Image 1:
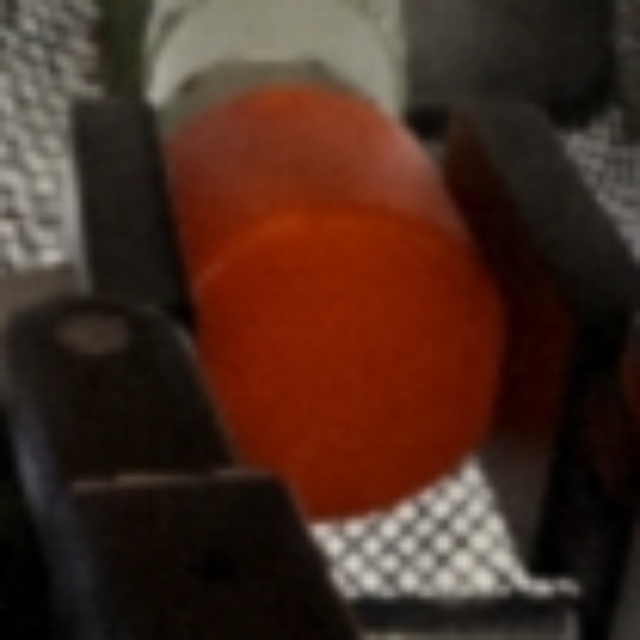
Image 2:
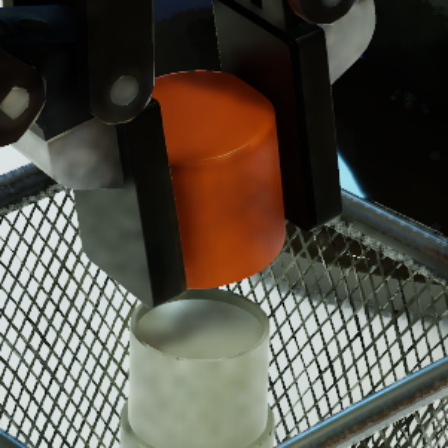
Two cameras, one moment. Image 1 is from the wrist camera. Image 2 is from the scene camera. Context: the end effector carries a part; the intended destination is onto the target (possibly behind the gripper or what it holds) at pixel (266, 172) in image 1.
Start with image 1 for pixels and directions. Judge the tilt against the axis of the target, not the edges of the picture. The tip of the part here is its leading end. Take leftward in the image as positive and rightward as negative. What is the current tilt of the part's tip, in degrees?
9.0°
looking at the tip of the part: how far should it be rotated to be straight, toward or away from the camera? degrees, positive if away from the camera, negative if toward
-2.0°
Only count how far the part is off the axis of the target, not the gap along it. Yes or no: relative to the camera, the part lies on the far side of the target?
No
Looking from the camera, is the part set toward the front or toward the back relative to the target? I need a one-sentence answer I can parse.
It is set toward the front.
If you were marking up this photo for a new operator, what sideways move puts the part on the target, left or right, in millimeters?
Left, 1.6 mm
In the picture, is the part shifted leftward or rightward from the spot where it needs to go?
It's shifted rightward.
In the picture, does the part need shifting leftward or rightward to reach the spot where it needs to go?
It needs shifting leftward.
